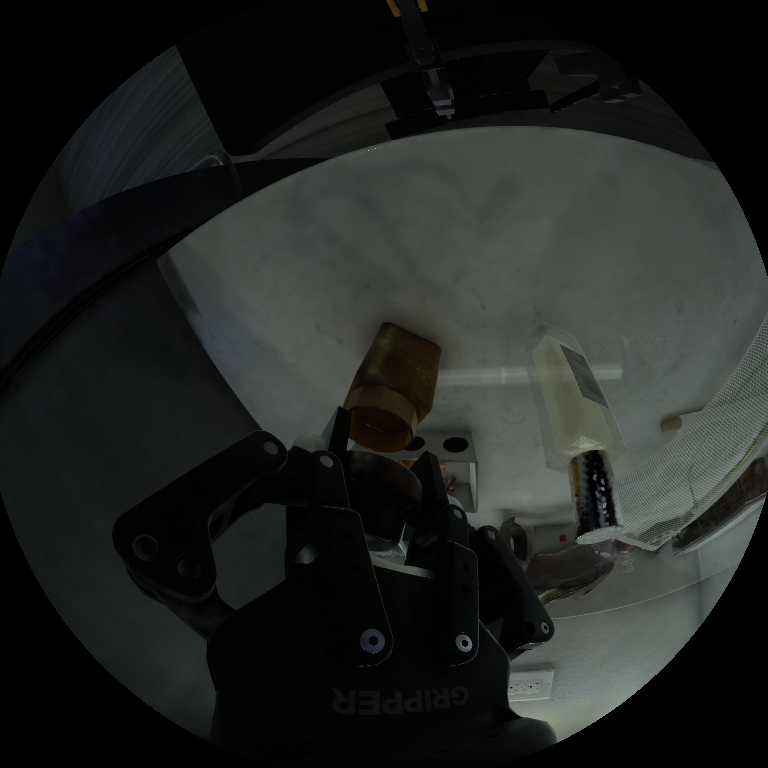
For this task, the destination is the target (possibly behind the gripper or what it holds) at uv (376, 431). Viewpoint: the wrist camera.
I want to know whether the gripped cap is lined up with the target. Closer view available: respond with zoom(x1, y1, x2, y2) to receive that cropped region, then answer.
zoom(310, 380, 490, 560)
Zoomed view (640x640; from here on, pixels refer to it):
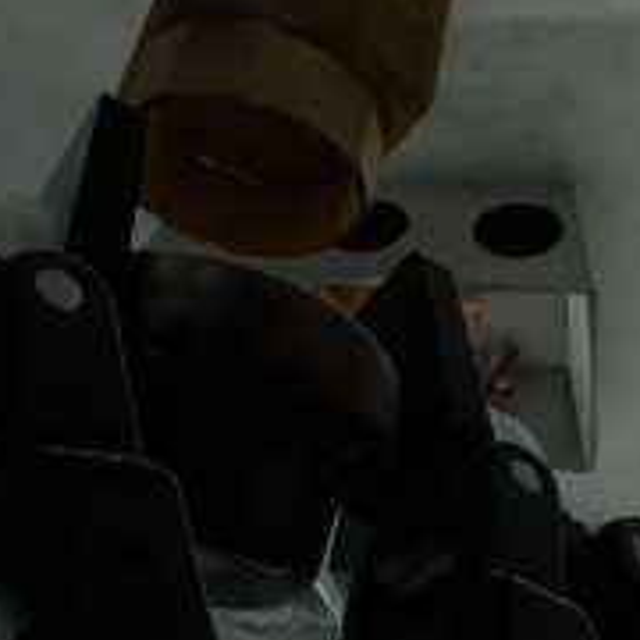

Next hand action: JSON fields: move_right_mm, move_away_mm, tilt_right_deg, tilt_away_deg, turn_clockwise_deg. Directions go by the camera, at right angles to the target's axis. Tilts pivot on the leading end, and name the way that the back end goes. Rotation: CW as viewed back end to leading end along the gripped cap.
{"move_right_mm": -5.1, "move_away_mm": -1.8, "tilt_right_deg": 1, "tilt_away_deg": 5, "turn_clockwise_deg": 0}
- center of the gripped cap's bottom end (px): [226, 348]
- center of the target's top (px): [235, 183]
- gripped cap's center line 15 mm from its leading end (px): [196, 447]
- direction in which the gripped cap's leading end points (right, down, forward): [0.22, -0.61, 0.76]
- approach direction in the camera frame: [0.23, -0.68, 0.70]
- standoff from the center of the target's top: 0.0244 m
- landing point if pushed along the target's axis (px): [268, 200]
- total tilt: 5°
